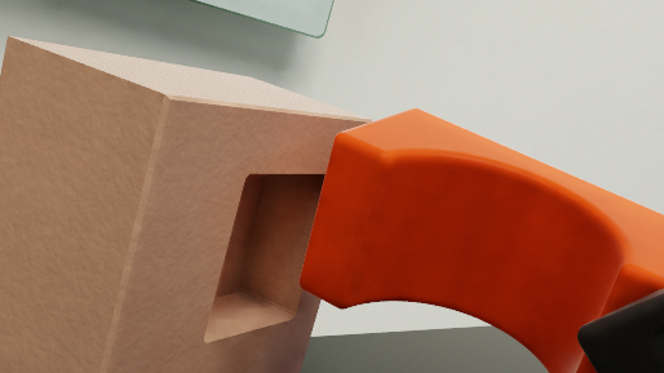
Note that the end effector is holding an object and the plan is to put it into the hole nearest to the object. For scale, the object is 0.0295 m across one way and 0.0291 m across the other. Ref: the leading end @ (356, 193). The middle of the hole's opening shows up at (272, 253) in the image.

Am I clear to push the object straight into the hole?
Not yet. Tilt the object's back end 4 degrees up in the image and 2 degrees towards the camera, pivoting on its leading end. Turn it 12 degrees clockwise, as seen from its back end. Move the object 15.8 mm down in the image and 1.4 mm towards the camera. Then push it straight in.
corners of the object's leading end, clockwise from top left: (332, 130), (414, 104), (375, 242), (293, 288)
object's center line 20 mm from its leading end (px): (453, 239)
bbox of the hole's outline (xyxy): [202, 173, 335, 344]
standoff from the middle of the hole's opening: 10.3 mm
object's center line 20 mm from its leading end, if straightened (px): (455, 231)
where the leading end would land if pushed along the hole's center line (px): (308, 174)
